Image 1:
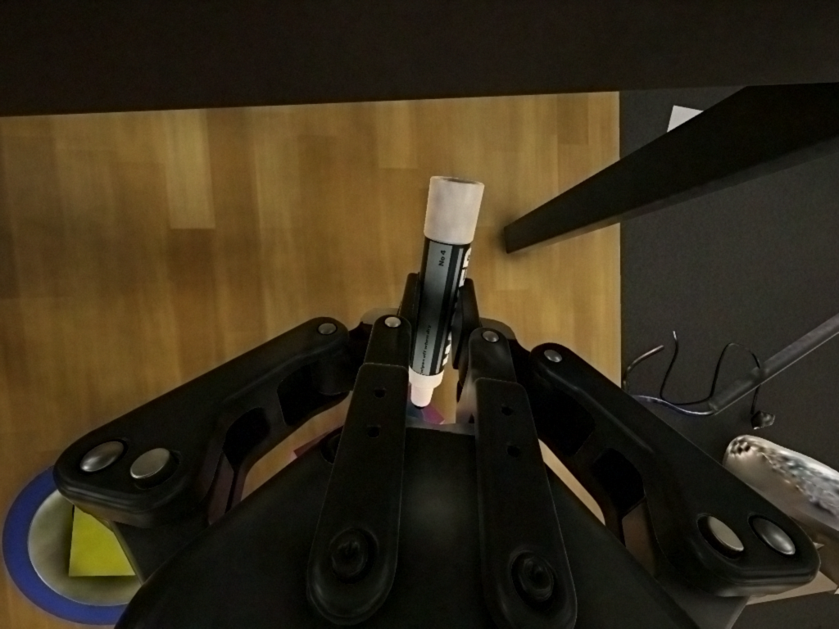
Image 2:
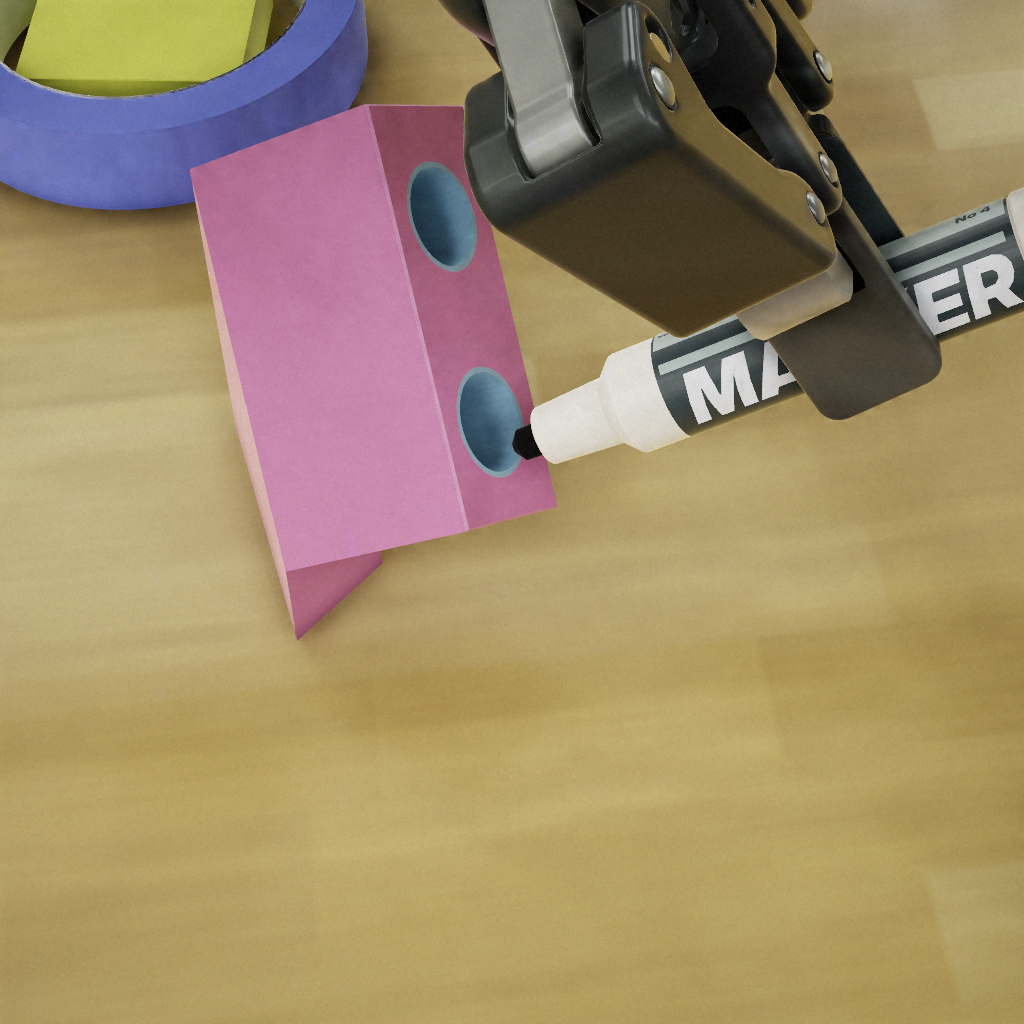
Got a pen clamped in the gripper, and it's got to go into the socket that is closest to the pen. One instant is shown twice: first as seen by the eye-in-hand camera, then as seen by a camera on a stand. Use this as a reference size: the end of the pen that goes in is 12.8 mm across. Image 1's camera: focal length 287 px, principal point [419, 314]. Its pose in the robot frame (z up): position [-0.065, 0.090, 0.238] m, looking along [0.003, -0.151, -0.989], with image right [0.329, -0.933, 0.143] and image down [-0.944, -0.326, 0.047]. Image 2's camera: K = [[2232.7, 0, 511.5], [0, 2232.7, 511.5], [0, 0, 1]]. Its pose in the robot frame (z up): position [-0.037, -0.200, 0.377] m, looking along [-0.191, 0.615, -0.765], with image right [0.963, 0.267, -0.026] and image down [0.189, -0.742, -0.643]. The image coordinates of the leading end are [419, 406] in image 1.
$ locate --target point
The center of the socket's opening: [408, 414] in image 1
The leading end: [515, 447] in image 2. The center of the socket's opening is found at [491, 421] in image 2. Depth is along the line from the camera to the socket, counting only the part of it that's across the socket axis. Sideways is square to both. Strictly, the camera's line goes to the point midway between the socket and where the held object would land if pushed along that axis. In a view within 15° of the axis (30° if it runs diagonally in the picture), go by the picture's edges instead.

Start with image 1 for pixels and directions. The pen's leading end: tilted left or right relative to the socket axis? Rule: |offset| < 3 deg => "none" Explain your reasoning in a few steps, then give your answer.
Leading end at [419, 406]
50 mm back along its center line: [432, 331]
If it were straight, that would be at [457, 340]
The difference has a component of 26.8 px left
At about 2.19 px/mm, that's 26.8 / 2.19 = 12.2 mm
Its tail end leans asin(12.2 / 50) = 14° that way, so its leading end points right
=> right
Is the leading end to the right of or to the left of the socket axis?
right
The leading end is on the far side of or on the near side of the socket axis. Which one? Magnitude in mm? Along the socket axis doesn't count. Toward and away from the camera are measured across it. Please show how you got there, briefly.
Image 1: leading end at [419, 406], socket at [408, 414]
Image 2: leading end at [515, 447], socket at [491, 421]
Let g be the gap along the axis, d the offset away from image 1's camera, and s the offset to the right in image 1
s ≈ 3.2 mm
In image 1 it looks 6.5 mm out along the axis: 0.65 g + 0.76 d - 0.01 s = 6.5
In image 2 it looks 5.4 mm across the axis (down is positive): 0.95 d + 0.32 s = 5.4
Solving: g = 4.7 mm, d = 4.6 mm
=> 4.6 mm to the far side
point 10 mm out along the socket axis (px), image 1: [414, 403]
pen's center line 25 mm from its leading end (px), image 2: [642, 398]
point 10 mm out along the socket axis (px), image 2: [537, 410]
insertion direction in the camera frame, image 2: [-0.80, 0.18, 0.57]
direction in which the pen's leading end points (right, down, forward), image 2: [-0.87, 0.32, 0.37]
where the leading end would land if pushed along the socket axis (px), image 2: [494, 452]
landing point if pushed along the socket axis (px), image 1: [416, 412]
